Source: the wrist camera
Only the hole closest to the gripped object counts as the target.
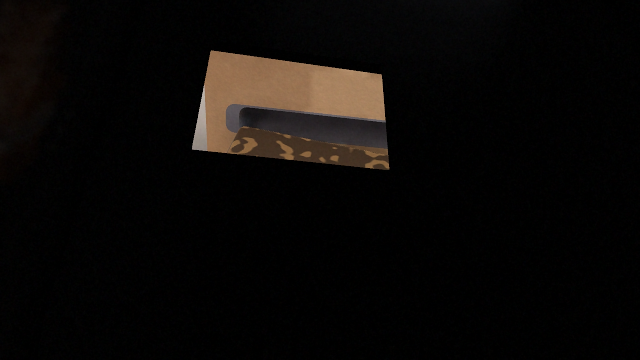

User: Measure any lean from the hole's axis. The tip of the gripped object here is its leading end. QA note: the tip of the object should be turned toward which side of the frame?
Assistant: Left

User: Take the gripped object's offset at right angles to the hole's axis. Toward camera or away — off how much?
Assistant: 2.0 mm away from the camera.

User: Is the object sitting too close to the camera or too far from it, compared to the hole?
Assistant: Too far
